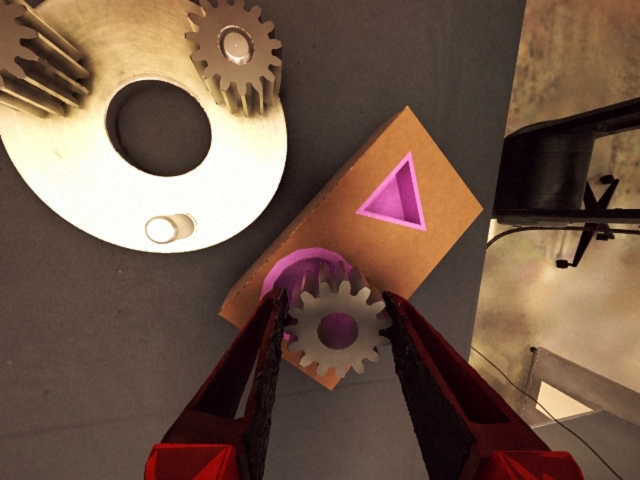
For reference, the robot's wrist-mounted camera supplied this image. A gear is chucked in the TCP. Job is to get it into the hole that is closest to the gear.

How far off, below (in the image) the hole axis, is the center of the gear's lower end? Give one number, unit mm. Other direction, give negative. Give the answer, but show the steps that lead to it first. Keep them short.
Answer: Leading end at (334, 300), hole at (312, 297)
Gap along the axis ≈ 16.4 mm
Pushed straight in, it lands at (325, 289)
Its miss has a component of 6.4 px up in the image
Scale that way ≈ 1.68 px/mm
Offset = 6.4 / 1.68 = 3.8 mm
Answer: -3.8
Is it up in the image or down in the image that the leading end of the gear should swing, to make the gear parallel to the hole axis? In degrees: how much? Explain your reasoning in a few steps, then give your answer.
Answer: Leading end at (334, 300)
20 mm back along its center line: (336, 323)
If it were straight, that would be at (348, 320)
The difference has a component of 2.4 px down in the image
At about 2.3 px/mm, that's 2.4 / 2.3 = 1.0 mm
Its tail end leans asin(1.0 / 20) = 3° that way, so its leading end points up in the image
Answer: down, 3 deg
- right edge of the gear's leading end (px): (376, 301)
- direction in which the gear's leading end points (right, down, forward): [0.01, -0.18, 0.98]
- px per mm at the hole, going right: 1.7
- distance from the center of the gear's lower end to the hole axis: 8.6 mm
